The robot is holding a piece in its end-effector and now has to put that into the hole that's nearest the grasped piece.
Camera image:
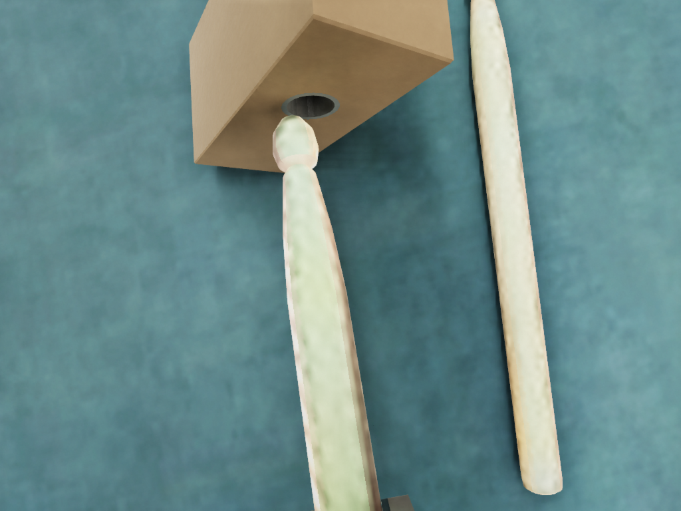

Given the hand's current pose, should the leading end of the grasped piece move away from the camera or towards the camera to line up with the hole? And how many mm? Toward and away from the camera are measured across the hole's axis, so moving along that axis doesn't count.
Away, 3.2 mm
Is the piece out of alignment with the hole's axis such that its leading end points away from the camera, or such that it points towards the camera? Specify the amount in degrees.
Away, 9.8 degrees
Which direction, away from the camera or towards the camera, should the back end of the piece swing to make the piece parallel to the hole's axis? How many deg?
Away, 9.8 degrees
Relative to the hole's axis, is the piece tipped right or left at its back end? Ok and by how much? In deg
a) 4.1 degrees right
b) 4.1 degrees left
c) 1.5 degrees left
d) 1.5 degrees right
a
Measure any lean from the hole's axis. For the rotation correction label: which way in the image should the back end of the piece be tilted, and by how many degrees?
Left, 4.1°
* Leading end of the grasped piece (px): (290, 117)
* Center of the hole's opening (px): (310, 107)
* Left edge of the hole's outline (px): (286, 108)
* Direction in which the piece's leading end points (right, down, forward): [-0.16, -0.95, 0.27]
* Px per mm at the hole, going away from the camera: 1.4
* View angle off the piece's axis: 56.0 degrees
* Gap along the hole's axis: 4.5 mm
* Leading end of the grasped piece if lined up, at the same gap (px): (311, 120)
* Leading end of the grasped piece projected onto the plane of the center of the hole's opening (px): (289, 103)
